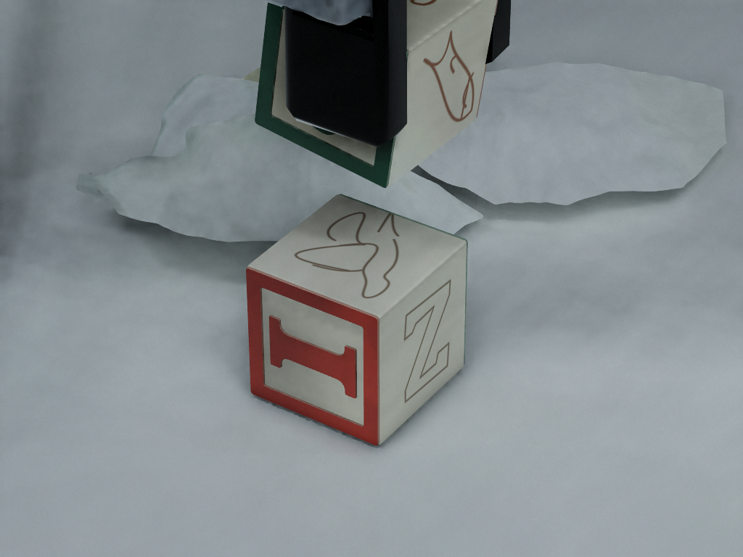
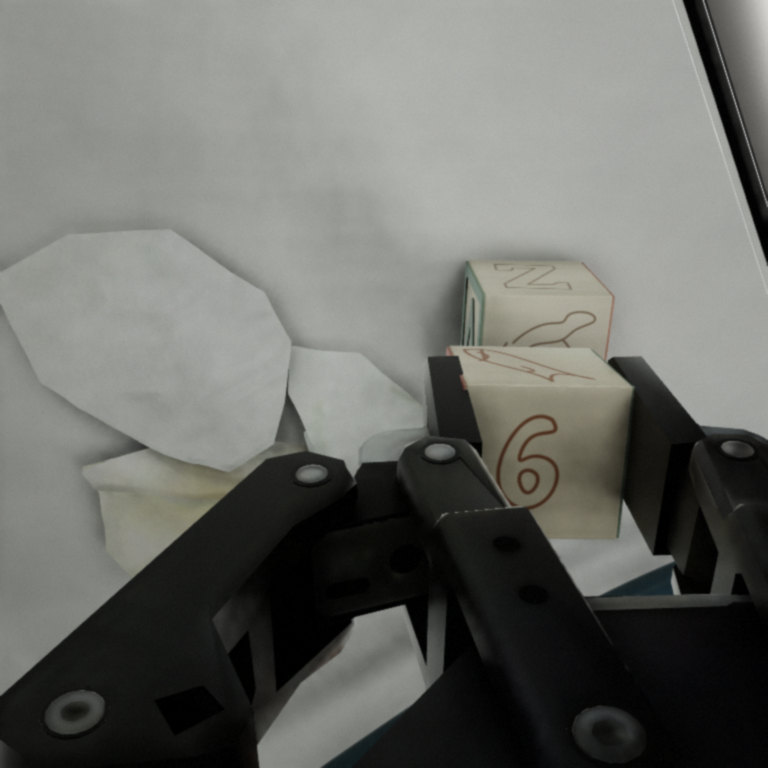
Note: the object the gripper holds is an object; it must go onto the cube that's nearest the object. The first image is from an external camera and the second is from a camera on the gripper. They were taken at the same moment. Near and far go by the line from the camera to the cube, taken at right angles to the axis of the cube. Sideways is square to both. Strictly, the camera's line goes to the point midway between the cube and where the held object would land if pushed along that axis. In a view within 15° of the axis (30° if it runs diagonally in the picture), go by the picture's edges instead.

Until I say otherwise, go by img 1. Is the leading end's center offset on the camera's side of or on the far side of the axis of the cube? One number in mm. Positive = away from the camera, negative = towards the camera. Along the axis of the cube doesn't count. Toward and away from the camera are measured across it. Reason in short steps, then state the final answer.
Img 1: leading end at (366, 121), cube at (357, 252)
Img 2: leading end at (514, 414), cube at (543, 355)
Let g be the gap along the axis, d the offset away from img 1's camera, and s the offset to the right in img 1
s ≈ 1.8 mm
In img 1 it looks 24.1 mm out along the axis: 0.83 g + 0.56 d = 24.1
In img 2 it looks -11.2 mm across the axis (right is positive): -1.0 d - 0.03 s = -11.2
Solving: g = 21.5 mm, d = 11.1 mm
Answer: 11.1
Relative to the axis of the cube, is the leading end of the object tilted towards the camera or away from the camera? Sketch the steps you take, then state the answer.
If it were straight, the object would be seen about 59° from end-on
It's seen about 56° from end-on
Its tail end leans 59 - 56 = 3° towards the camera, so its leading end points away from the camera
Answer: Away
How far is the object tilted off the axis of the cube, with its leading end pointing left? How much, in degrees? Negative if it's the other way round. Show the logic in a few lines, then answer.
Leading end at (366, 121)
10 mm back along its center line: (373, 76)
If it were straight, that would be at (366, 74)
The difference has a component of 6.7 px right
At about 5.5 px/mm, that's 6.7 / 5.5 = 1.2 mm
Its tail end leans asin(1.2 / 10) = 7° that way, so its leading end points left
Answer: 7
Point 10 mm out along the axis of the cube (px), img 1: (357, 207)
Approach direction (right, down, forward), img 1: [0.00, 0.82, 0.57]
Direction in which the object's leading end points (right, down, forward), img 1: [-0.12, 0.78, 0.61]
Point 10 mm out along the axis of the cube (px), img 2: (552, 372)
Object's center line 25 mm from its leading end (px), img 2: (538, 455)
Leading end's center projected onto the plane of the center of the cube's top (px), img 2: (497, 374)
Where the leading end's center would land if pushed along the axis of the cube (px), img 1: (367, 219)
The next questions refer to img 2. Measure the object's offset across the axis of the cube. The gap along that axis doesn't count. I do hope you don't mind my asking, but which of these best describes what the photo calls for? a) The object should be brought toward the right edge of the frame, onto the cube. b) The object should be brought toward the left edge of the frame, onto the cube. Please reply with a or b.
a
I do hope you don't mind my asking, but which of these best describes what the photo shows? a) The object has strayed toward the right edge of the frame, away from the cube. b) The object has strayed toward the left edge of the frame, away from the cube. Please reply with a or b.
b
